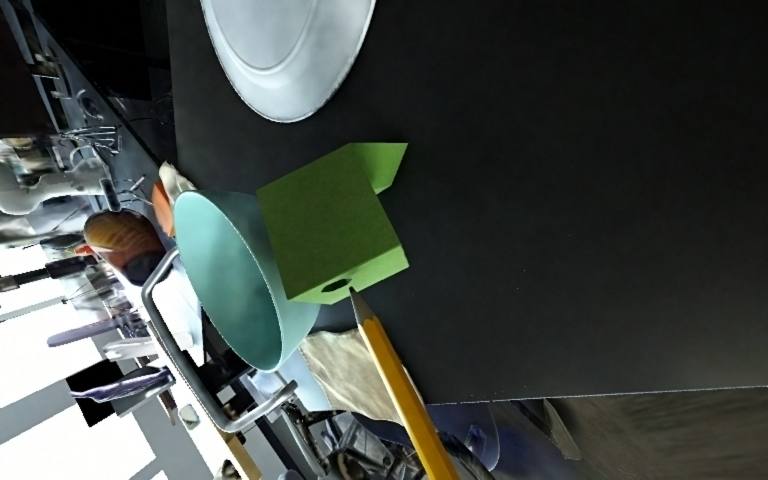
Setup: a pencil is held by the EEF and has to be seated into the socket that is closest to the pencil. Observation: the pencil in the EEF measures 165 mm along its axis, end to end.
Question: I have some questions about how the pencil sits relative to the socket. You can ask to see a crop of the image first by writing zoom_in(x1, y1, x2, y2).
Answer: zoom_in(270, 270, 410, 410)
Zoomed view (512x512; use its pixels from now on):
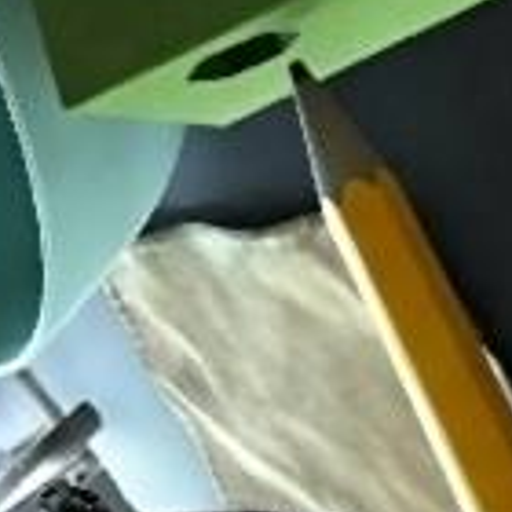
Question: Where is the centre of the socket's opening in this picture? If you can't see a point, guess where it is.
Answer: (244, 56)
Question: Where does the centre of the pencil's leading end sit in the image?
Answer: (293, 62)
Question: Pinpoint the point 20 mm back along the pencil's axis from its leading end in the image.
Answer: (382, 241)
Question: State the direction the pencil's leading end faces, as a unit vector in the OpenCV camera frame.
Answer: [-0.48, -0.81, 0.34]
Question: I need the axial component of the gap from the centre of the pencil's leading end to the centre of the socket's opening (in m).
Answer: 0.0043
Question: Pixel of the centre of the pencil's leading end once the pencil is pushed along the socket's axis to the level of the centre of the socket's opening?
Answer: (279, 25)
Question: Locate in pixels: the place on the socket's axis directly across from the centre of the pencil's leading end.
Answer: (257, 91)
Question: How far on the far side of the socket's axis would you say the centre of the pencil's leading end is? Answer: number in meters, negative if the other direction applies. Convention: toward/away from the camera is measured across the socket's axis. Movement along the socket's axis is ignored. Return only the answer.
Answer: -0.0069
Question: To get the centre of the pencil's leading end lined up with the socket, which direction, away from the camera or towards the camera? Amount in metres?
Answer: 0.0069 m away
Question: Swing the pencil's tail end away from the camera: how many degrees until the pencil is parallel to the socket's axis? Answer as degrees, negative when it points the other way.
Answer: 1
